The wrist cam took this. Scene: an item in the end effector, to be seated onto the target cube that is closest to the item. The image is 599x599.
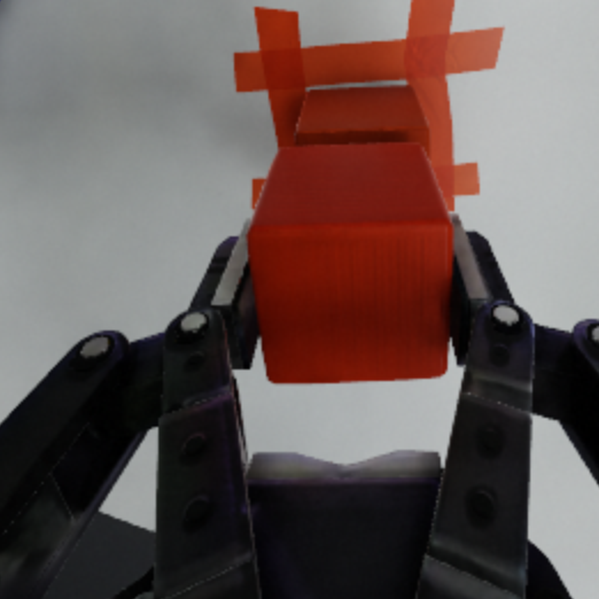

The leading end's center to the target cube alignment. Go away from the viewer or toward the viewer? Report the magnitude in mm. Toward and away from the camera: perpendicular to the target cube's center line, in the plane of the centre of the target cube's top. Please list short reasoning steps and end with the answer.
Leading end at (353, 208), target cube at (364, 190)
Gap along the axis ≈ 9.9 mm
Pushed straight on, it lands at (353, 193)
Its miss has a component of 2.7 px away from the viewer
Scale that way ≈ 2.31 px/mm
Offset = 2.7 / 2.31 = 1.2 mm
Answer: toward, 1.2 mm
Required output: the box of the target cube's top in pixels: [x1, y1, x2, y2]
[292, 127, 431, 246]
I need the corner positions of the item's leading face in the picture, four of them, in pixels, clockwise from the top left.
(276, 145), (424, 140), (422, 264), (289, 269)
